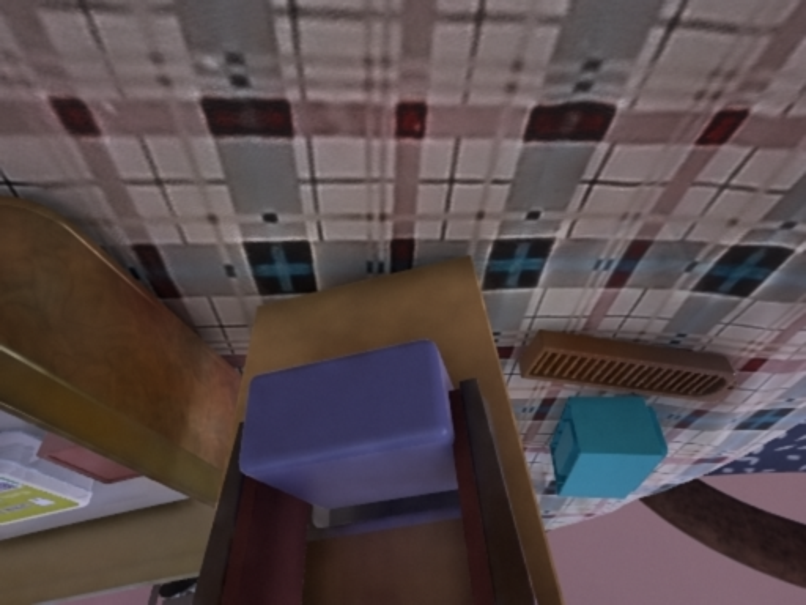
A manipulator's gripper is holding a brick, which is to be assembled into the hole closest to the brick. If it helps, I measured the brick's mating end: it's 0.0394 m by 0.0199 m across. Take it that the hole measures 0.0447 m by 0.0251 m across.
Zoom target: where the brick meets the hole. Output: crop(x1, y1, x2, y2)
crop(260, 290, 550, 580)
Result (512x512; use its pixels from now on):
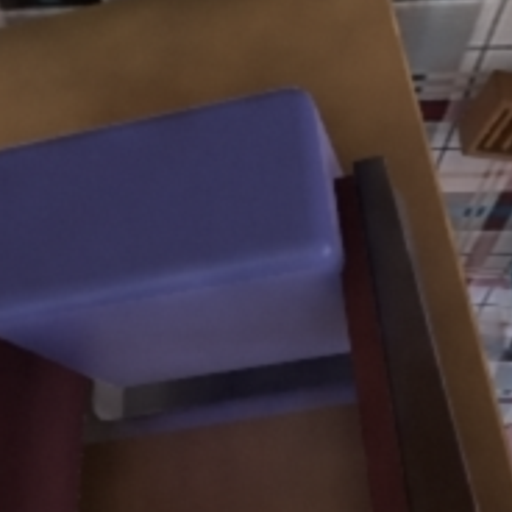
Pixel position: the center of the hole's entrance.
[239, 307]
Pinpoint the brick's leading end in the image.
[238, 298]
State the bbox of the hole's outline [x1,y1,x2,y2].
[91, 202, 407, 422]
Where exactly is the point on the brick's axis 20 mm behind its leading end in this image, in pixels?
[195, 256]
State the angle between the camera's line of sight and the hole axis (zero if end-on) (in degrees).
26
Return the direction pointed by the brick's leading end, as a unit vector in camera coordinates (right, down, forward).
[0.25, 0.55, 0.80]
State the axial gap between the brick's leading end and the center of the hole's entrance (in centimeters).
0.23
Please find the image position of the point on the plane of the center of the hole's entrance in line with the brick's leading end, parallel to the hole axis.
[242, 304]
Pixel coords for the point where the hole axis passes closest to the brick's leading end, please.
[235, 301]
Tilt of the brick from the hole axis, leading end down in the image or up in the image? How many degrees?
6 degrees up
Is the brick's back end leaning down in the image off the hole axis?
Yes
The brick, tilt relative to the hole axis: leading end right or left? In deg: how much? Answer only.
0 degrees
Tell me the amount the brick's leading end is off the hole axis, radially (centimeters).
0.06
